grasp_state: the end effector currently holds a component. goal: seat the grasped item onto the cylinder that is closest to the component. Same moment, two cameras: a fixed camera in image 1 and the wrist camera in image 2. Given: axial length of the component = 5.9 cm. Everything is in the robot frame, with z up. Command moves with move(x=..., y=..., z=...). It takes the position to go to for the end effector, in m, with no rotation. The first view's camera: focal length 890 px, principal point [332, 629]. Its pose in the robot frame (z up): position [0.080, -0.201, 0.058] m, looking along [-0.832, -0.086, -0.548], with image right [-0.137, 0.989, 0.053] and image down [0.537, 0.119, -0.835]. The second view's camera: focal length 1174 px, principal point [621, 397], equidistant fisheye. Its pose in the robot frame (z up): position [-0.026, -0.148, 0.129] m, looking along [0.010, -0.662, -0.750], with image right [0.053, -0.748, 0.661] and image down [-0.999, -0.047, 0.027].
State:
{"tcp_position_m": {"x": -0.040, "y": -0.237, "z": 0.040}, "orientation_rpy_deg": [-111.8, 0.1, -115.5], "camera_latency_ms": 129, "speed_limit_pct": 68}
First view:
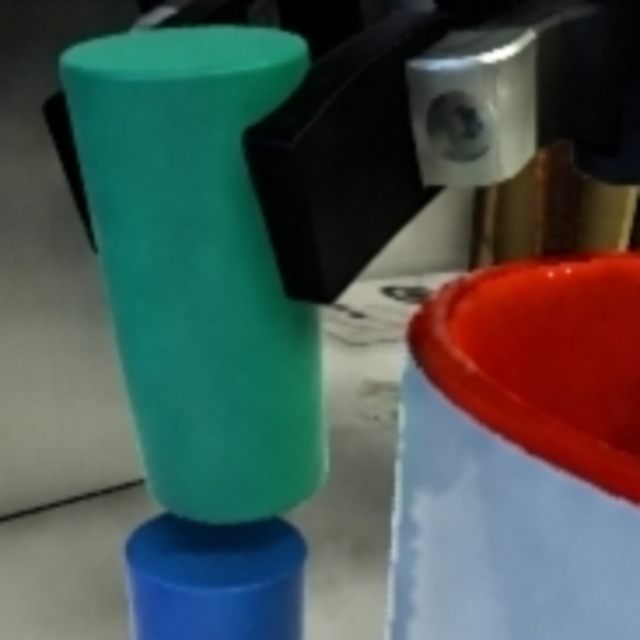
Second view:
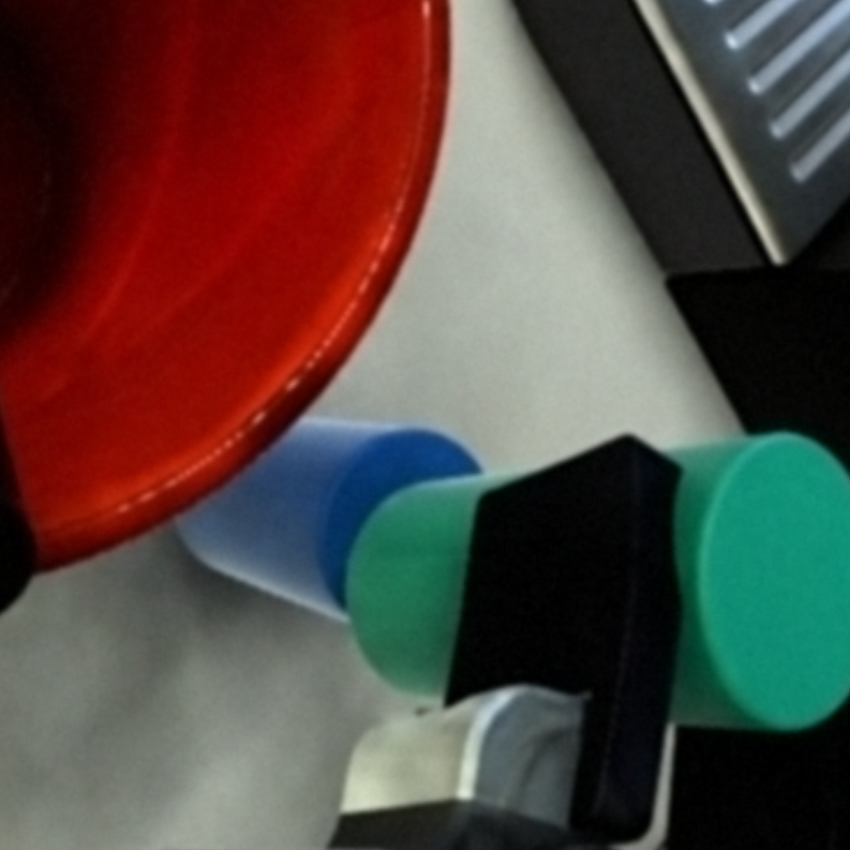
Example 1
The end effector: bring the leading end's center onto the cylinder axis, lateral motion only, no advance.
move(x=-0.033, y=-0.239, z=0.040)
